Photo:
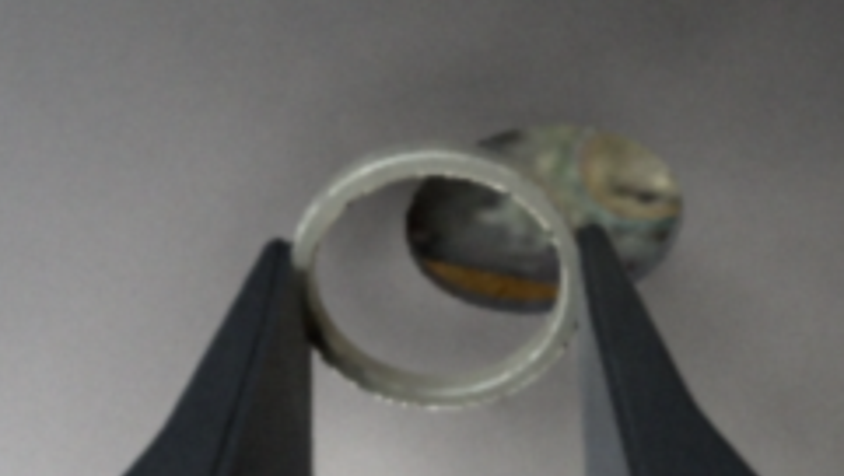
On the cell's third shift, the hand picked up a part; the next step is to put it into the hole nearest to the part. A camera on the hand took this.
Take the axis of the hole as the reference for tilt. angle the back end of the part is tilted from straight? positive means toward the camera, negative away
+20°
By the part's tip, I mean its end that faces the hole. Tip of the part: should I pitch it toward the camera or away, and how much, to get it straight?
Toward, 20°
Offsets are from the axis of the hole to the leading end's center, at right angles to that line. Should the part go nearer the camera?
No
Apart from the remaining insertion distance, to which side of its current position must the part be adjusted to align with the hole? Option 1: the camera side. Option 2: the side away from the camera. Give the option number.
2
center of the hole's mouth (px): (544, 228)
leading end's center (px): (438, 274)
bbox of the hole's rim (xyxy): [404, 124, 684, 313]
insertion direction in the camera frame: [-0.06, -0.76, 0.64]
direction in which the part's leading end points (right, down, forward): [-0.02, -0.50, 0.87]
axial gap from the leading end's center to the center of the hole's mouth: 6.6 mm
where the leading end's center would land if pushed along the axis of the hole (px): (437, 227)
